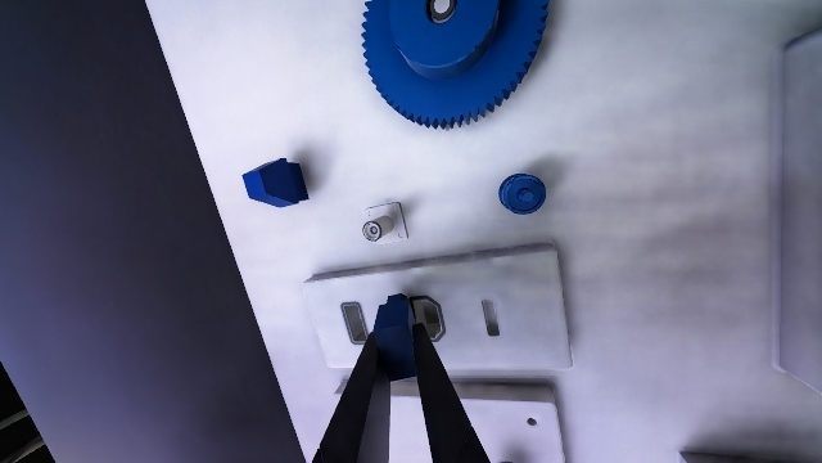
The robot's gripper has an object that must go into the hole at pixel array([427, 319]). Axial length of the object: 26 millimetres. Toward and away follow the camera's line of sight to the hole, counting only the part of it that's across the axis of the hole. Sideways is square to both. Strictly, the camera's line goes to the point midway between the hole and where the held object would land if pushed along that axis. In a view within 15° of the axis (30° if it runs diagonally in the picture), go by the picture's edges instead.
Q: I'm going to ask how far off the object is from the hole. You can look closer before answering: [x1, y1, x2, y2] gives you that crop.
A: [340, 230, 490, 380]
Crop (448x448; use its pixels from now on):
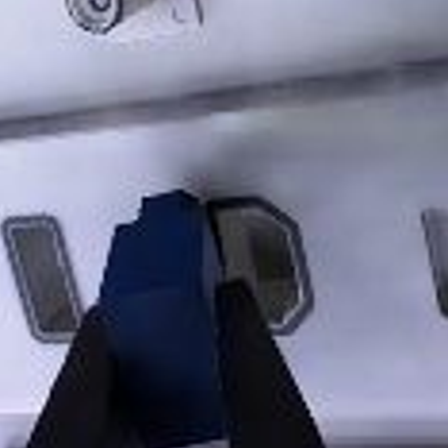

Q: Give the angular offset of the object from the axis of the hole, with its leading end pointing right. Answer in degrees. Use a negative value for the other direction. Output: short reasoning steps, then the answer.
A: Leading end at [182, 241]
20 mm back along its center line: [175, 333]
If it were straight, that would be at [133, 326]
The difference has a component of 42.1 px right
At about 8.27 px/mm, that's 42.1 / 8.27 = 5.1 mm
Its back end leans asin(5.1 / 20) = 15° that way, so its leading end points left
So: -15
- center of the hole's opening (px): [260, 267]
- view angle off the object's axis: 32°
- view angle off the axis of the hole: 34°
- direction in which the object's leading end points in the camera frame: [0.00, -0.24, 0.97]
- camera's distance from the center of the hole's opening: 11.5 cm
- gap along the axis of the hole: 2.9 mm
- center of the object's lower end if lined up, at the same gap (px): [256, 278]
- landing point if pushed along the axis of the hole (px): [188, 231]
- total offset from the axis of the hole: 12.0 mm
